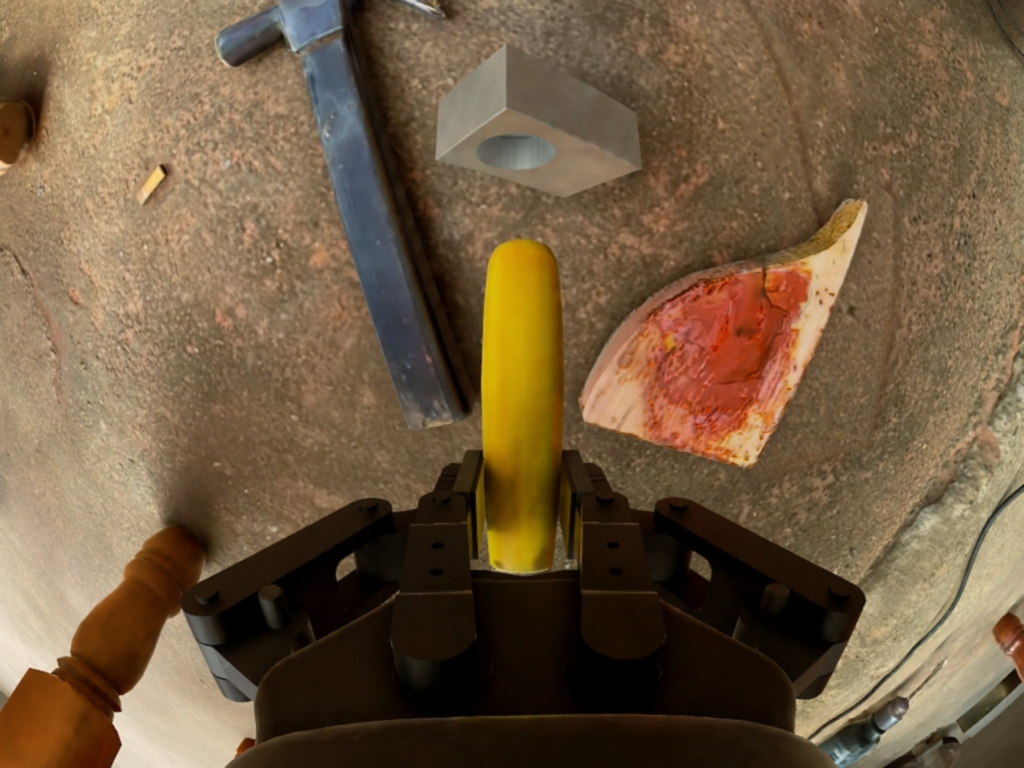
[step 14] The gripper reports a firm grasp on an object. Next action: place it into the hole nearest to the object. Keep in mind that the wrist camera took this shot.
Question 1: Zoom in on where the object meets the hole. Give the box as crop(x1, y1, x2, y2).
crop(290, 10, 840, 560)
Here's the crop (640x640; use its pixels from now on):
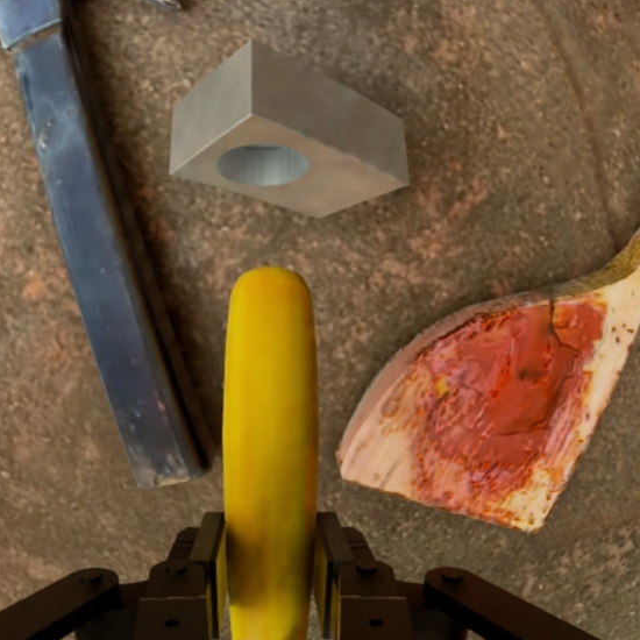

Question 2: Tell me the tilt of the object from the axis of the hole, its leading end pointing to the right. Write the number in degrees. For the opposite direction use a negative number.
0

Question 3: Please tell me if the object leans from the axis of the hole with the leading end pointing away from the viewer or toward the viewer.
Away

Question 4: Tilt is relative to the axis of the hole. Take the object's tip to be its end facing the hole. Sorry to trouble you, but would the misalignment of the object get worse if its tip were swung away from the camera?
Yes

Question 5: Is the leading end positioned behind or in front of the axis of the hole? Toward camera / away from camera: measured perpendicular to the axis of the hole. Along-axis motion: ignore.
Behind

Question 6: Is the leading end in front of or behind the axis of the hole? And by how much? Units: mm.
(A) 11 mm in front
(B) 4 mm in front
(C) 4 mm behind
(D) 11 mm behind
D

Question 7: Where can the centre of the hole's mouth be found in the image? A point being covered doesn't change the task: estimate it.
(262, 166)

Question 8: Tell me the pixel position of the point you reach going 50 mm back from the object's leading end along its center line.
(270, 433)

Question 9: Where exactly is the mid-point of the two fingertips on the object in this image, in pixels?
(270, 551)

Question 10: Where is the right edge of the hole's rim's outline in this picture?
(309, 166)

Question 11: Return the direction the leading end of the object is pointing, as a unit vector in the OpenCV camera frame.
[0.01, -0.99, 0.14]

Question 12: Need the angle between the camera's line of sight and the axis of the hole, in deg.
62 degrees

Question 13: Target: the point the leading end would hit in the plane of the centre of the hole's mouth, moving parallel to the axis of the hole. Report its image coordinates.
(270, 181)

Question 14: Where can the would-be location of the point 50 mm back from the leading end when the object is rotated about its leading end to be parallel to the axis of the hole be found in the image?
(271, 435)
